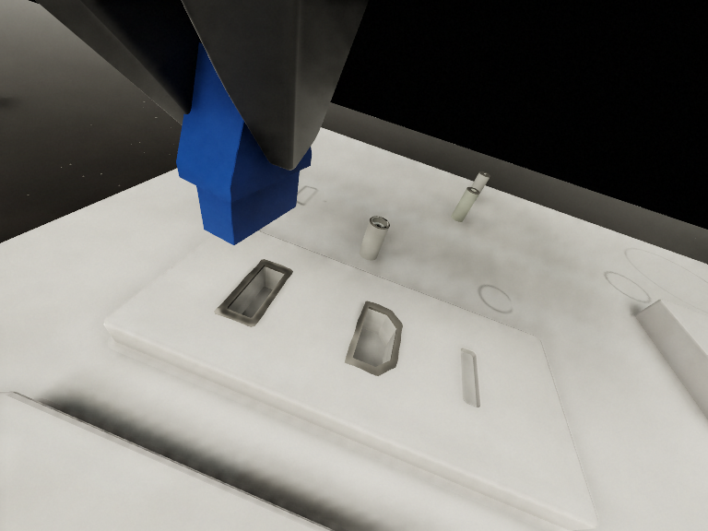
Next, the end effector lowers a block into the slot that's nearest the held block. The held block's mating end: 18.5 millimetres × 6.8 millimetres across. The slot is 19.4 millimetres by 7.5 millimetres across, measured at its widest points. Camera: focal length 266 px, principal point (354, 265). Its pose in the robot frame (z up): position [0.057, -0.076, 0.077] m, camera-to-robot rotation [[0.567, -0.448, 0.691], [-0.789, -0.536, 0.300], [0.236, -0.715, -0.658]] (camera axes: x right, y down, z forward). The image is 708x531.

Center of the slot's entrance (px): (258, 288)
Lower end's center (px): (255, 216)
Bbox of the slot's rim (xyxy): [225, 264, 285, 318]
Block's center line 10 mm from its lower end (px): (254, 168)
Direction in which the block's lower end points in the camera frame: [-0.23, 0.72, 0.65]
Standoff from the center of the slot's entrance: 29.8 mm
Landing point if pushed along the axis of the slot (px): (256, 307)

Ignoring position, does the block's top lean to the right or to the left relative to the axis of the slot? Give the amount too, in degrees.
0°

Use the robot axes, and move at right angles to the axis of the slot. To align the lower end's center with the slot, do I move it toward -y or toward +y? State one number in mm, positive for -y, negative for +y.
-4.8

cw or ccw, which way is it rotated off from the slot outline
cw

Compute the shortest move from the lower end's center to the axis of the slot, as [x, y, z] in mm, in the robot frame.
[4.8, 4.8, 0.0]

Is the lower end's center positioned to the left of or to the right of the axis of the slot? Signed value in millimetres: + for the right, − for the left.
-0.6

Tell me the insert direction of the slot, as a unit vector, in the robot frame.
[0.00, 0.00, -1.00]

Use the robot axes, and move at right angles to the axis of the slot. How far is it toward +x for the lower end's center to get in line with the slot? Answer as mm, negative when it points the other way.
+4.8

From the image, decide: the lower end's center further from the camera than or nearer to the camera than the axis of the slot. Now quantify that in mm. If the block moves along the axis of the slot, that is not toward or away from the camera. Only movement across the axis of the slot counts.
6.7 mm nearer

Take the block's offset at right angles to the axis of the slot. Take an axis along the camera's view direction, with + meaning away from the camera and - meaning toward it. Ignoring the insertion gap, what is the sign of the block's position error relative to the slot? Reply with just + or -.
-
